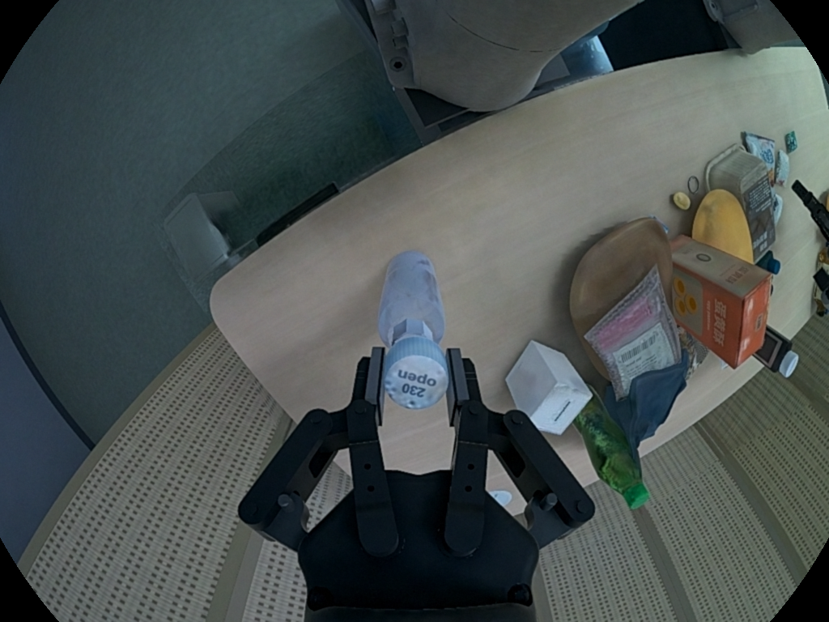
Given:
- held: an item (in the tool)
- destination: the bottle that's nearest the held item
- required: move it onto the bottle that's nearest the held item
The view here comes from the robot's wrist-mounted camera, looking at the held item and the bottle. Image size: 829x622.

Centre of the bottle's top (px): [411, 350]
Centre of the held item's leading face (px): [415, 363]
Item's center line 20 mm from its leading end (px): [416, 381]
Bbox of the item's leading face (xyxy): [385, 335, 445, 389]
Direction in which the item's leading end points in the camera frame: [-0.02, -0.30, 0.95]
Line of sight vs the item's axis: 27°
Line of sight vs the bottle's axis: 31°
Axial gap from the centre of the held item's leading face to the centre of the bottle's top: 27 mm
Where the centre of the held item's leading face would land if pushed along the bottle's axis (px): [414, 340]
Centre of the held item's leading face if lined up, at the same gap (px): [412, 375]
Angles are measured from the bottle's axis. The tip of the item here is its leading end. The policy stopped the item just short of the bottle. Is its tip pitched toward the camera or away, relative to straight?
Its tip is pitched away from the camera.
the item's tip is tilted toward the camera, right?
no
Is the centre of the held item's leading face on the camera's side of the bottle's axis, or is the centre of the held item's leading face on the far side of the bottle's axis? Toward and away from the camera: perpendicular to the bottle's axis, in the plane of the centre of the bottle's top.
Camera's side
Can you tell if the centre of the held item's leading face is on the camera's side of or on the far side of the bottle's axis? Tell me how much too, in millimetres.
Camera's side, 8 mm
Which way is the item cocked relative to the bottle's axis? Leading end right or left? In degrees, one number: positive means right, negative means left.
0
